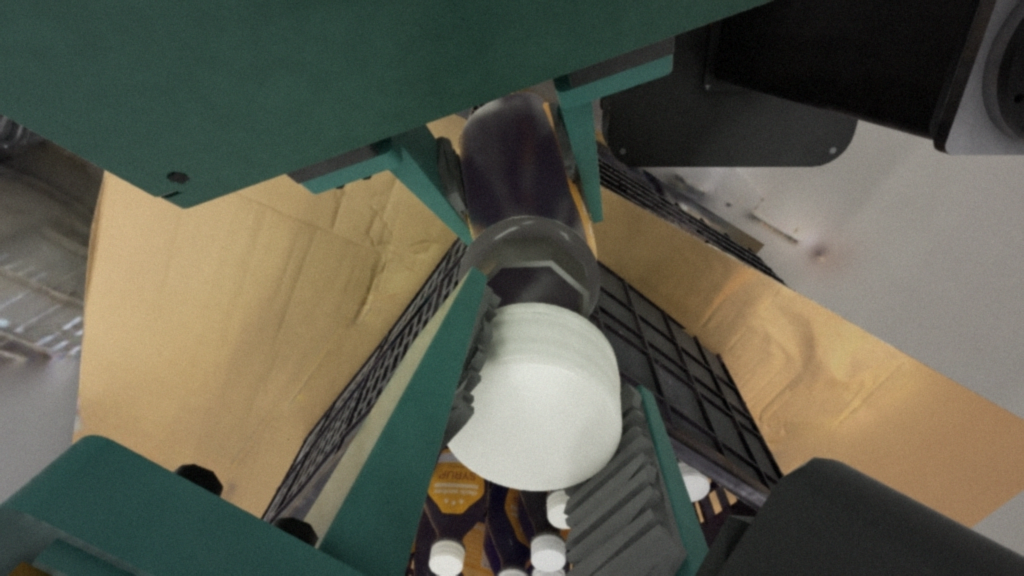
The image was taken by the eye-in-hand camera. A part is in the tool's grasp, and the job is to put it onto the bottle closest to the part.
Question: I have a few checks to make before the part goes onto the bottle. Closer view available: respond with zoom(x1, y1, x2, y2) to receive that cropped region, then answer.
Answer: zoom(420, 220, 680, 480)
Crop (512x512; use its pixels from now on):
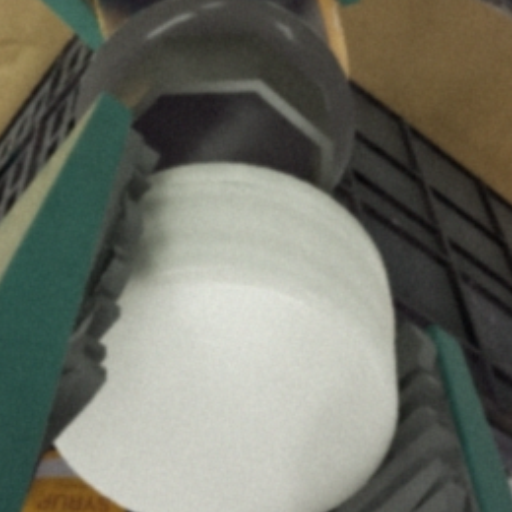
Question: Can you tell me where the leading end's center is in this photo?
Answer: (226, 297)
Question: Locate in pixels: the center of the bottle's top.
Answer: (213, 191)
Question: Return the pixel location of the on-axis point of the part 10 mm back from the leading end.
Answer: (219, 355)
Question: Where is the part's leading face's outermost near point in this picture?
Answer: (229, 160)
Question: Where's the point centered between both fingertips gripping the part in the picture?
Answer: (223, 296)
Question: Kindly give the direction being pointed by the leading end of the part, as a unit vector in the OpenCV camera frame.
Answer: [0.11, -0.49, 0.87]
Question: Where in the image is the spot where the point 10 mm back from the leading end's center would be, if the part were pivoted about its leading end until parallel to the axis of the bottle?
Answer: (226, 352)
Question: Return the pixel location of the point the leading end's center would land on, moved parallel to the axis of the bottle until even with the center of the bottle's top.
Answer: (227, 241)
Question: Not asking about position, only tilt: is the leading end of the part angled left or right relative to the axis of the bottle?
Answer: right
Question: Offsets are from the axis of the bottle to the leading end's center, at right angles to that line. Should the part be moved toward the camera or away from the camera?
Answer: toward the camera
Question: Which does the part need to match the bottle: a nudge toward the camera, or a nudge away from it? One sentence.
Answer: It needs a nudge toward the camera.
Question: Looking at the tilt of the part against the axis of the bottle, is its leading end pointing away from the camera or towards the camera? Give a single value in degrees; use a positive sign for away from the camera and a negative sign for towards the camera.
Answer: -3
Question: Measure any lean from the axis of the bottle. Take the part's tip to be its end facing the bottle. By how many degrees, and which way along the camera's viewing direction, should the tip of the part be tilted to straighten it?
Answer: 3° away from the camera
